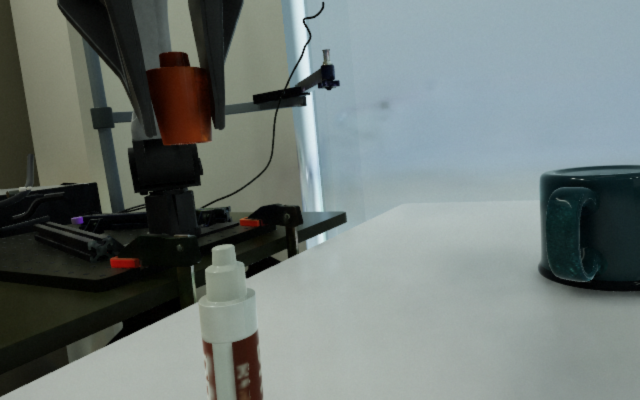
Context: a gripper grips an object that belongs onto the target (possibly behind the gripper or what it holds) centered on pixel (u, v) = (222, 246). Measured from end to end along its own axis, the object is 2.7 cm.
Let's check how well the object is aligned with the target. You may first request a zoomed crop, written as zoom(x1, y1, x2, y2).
zoom(100, 10, 370, 280)
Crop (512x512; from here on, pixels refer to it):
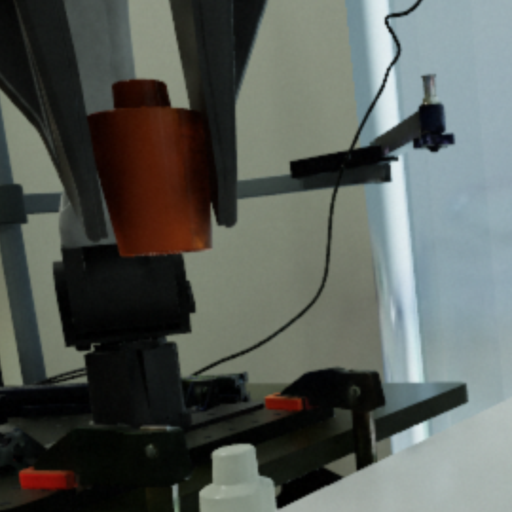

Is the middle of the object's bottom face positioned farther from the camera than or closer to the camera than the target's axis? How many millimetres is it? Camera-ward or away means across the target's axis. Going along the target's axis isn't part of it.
12.1 mm farther

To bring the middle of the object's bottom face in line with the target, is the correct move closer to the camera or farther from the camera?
Closer
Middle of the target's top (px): (233, 448)
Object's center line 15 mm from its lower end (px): (156, 160)
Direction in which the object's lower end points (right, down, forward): [0.08, 0.99, 0.12]

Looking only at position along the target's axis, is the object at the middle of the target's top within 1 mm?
No
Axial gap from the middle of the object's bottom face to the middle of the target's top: 31.5 mm
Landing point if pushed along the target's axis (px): (190, 440)
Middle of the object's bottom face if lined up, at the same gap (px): (208, 247)
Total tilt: 1°
